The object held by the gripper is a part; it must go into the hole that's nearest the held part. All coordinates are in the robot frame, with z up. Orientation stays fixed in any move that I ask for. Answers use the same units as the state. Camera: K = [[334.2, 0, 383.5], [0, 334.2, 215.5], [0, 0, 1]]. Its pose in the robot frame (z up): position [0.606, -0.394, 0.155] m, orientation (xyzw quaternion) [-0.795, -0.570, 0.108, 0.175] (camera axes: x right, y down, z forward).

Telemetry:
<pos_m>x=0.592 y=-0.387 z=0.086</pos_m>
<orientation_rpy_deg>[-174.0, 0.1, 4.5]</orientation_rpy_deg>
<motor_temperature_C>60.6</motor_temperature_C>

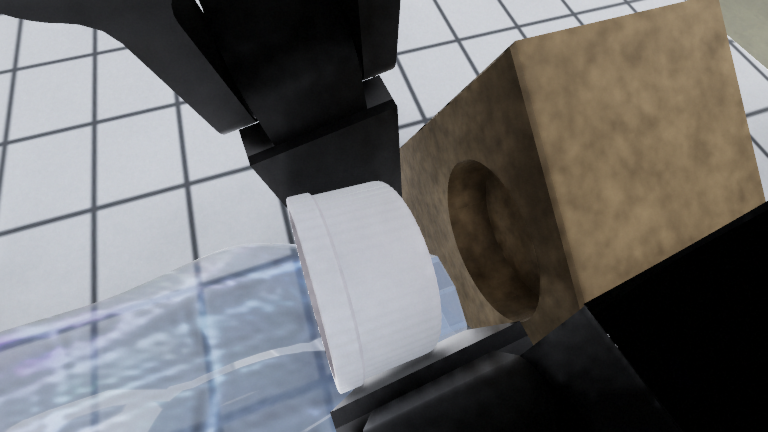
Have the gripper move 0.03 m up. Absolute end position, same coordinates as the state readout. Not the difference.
x=0.592 y=-0.387 z=0.116

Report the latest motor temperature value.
60.6 C
